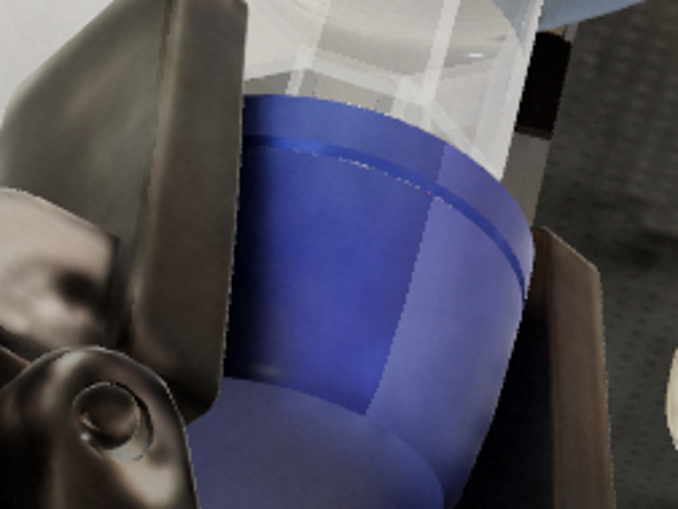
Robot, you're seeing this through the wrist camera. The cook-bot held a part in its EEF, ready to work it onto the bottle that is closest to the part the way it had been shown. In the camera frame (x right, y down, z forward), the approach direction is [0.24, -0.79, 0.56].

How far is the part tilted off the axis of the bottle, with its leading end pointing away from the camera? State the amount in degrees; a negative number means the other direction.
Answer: 3
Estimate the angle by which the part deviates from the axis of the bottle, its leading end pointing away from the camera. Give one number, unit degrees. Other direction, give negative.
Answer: 3
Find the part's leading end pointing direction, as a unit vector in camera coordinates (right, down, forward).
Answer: [0.20, -0.77, 0.60]
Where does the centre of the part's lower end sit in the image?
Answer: (327, 215)
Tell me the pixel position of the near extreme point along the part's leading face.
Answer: (362, 95)
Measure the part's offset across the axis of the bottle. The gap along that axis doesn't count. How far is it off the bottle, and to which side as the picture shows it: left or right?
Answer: 0.6 mm to the right
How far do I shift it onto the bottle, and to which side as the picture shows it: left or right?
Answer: 0.6 mm to the left
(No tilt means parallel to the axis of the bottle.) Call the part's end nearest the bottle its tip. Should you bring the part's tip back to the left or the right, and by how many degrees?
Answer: The right, 2°
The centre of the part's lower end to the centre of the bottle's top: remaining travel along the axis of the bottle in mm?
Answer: 4.8 mm
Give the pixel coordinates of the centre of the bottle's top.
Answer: (334, 161)
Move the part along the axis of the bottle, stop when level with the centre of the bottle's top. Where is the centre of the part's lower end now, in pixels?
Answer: (342, 163)
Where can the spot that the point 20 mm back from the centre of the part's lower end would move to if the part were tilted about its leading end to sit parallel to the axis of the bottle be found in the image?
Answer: (258, 454)
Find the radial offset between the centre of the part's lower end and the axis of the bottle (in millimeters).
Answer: 0.6 mm
